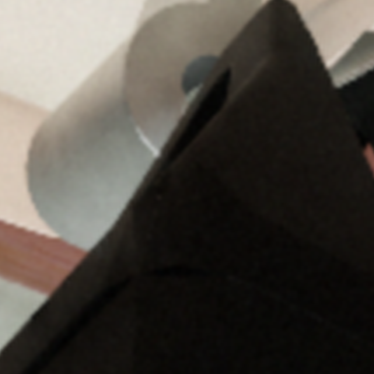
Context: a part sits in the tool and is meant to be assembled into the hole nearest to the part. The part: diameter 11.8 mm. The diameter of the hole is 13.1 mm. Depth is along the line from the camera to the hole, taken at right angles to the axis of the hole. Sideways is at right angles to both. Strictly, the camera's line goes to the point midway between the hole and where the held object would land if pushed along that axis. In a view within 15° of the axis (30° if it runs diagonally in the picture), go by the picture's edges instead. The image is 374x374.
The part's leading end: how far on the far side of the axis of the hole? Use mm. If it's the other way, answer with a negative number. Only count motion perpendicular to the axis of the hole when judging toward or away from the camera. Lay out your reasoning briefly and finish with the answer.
Leading end at (212, 117), hole at (213, 87)
Gap along the axis ≈ 8.1 mm
Pushed straight in, it lands at (191, 133)
Its miss has a component of 45.2 px towards the camera
Scale that way ≈ 4.59 px/mm
Offset = 45.2 / 4.59 = 9.8 mm
Final answer: -9.8
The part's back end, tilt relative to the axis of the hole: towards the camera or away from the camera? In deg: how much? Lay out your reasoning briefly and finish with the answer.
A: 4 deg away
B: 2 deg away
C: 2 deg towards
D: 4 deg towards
If it were straight, the part would be seen about 35° from end-on
It's seen about 31° from end-on
Its back end leans 35 - 31 = 4° towards the camera, so its leading end points away from the camera
Final answer: D
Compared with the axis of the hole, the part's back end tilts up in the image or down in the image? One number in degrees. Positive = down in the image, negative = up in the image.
+2
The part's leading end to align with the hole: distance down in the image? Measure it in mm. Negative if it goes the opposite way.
-4.3
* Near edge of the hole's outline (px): (189, 104)
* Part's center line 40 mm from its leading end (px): (340, 38)
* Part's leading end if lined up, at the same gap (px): (234, 71)
